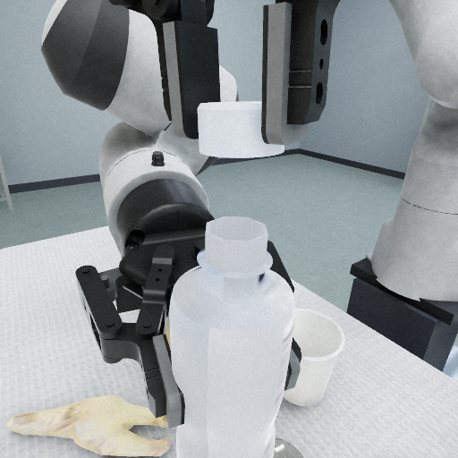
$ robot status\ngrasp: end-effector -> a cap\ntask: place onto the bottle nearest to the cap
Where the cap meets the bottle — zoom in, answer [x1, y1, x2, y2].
[180, 120, 370, 310]
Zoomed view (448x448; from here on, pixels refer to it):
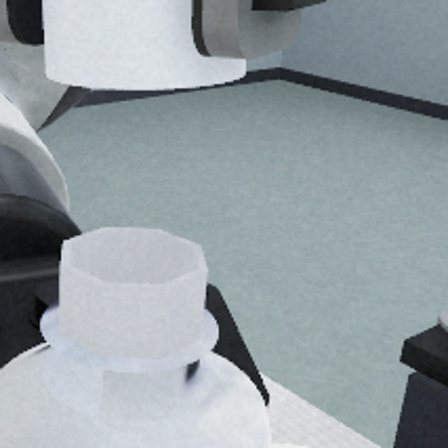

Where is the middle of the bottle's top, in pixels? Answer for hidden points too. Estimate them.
(132, 254)

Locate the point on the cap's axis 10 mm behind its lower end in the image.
(145, 5)

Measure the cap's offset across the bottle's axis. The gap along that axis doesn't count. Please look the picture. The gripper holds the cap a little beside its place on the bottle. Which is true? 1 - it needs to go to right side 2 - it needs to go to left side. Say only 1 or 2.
2

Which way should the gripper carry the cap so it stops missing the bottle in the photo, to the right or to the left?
It should carry it to the left.

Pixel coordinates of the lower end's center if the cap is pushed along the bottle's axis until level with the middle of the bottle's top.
(136, 246)

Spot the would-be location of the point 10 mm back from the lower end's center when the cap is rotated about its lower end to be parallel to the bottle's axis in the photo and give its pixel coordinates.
(148, 6)

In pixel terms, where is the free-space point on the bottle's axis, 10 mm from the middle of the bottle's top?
(135, 198)

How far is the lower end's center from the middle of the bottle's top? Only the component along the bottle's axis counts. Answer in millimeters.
30 mm

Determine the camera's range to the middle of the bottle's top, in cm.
13.5 cm

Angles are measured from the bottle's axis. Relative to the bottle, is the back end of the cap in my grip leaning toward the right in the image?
No

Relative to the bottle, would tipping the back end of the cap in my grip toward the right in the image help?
Yes

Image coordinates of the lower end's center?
(145, 72)

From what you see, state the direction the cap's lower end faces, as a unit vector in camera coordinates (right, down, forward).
[0.02, 0.93, 0.38]

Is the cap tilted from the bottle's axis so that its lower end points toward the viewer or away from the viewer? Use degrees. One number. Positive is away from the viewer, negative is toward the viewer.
-1.8

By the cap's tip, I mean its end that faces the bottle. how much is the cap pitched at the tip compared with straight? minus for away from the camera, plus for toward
+1.8°

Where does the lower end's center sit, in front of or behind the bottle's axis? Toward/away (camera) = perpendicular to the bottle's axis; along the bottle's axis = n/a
Behind

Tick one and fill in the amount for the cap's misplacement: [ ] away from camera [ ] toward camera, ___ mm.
Away from camera, 3 mm

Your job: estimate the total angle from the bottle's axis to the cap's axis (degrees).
3.6 degrees
